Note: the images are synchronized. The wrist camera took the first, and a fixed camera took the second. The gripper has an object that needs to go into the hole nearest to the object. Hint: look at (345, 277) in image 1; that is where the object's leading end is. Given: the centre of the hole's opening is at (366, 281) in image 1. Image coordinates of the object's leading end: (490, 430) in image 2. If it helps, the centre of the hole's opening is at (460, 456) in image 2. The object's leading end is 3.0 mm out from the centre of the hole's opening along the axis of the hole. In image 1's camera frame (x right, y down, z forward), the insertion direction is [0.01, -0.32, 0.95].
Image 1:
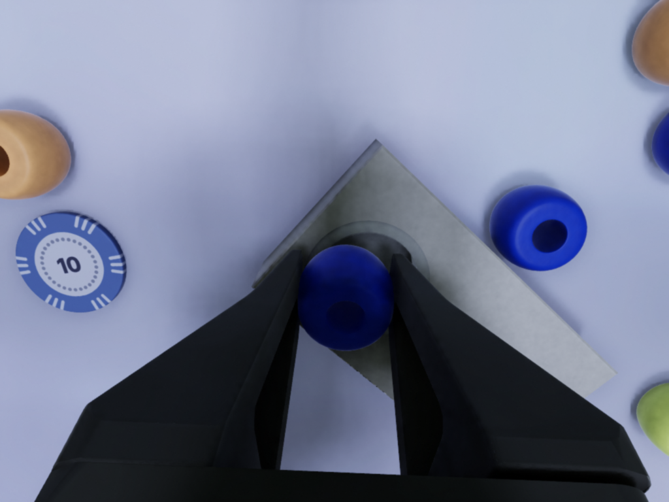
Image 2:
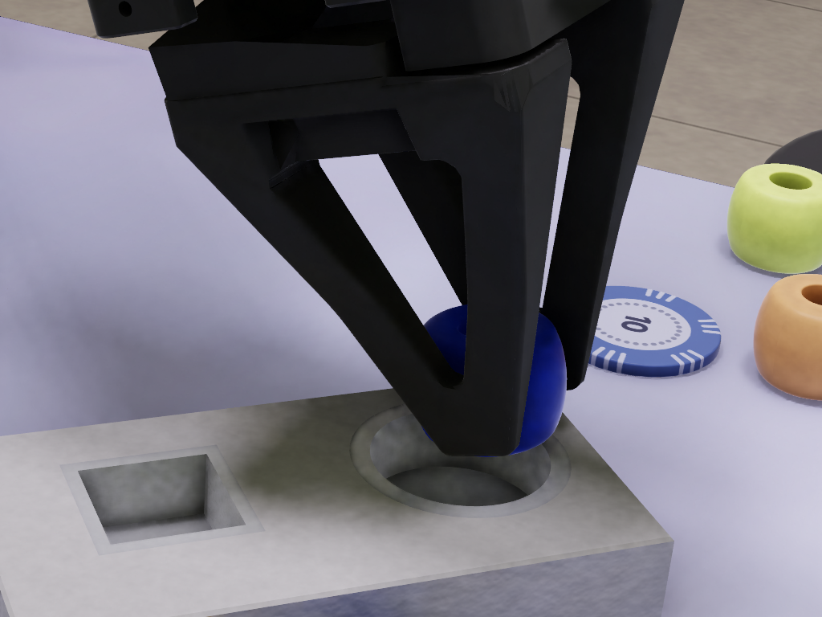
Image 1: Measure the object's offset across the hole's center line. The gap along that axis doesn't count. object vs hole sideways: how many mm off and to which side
6.5 mm, left
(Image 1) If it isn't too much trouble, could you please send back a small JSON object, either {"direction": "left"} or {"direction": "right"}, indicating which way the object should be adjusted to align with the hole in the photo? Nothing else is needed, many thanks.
{"direction": "right"}
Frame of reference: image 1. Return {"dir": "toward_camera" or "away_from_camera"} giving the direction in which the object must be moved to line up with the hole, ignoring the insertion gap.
{"dir": "away_from_camera"}
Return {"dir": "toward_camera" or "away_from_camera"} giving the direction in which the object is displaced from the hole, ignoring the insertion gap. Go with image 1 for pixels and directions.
{"dir": "toward_camera"}
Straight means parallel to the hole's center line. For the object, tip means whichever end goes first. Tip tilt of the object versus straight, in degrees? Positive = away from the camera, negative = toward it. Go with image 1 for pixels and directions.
-8°
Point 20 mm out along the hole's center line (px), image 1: (370, 310)
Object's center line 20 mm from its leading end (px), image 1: (345, 315)
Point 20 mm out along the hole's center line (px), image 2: (471, 360)
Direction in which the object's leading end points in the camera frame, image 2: [0.04, 0.92, 0.39]
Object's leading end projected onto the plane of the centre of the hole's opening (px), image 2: (488, 444)
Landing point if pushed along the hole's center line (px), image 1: (345, 274)
